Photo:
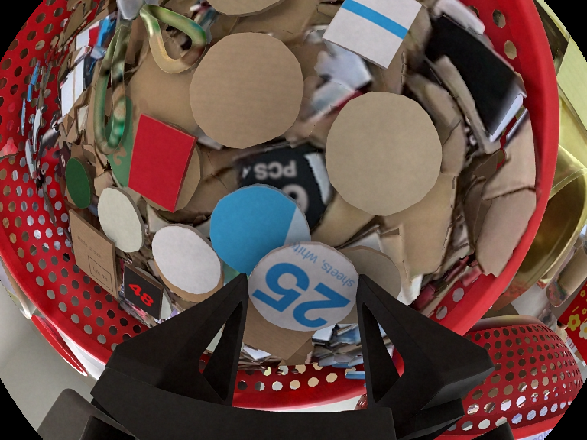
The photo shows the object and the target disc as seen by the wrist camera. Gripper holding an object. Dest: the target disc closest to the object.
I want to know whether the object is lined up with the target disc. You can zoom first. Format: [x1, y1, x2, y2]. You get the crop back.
[180, 90, 520, 430]
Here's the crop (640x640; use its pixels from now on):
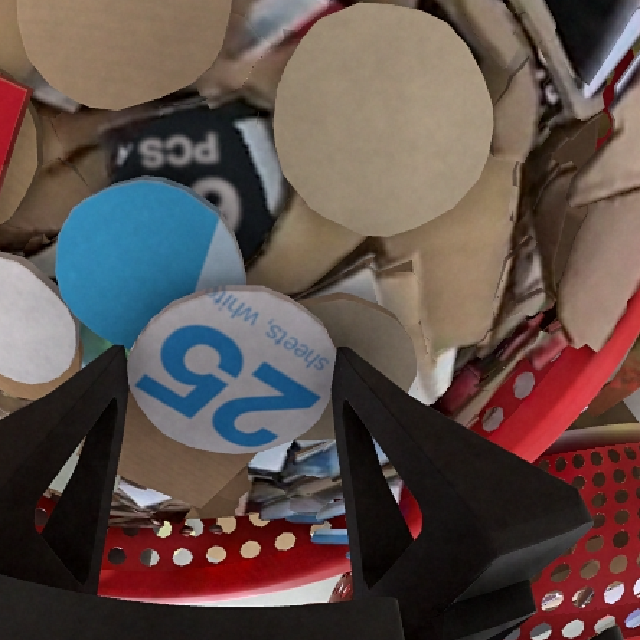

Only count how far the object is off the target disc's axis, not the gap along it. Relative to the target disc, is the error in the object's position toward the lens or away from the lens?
Toward the lens

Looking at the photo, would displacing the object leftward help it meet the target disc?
No

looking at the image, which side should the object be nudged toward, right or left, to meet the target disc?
right

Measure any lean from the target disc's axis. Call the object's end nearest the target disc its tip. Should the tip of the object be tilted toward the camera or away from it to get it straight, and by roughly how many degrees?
Toward the camera, 5.0°

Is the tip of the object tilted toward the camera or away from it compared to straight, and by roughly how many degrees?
Away from the camera, 5.0°

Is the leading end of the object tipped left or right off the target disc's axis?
Left

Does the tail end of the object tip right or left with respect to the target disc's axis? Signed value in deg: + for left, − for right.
-5.6

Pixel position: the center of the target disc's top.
[325, 381]

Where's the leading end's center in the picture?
[232, 375]

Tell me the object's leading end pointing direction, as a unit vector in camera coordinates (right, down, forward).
[0.03, -0.32, 0.95]

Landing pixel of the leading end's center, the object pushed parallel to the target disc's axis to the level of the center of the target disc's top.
[233, 366]

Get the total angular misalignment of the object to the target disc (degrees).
7.5°
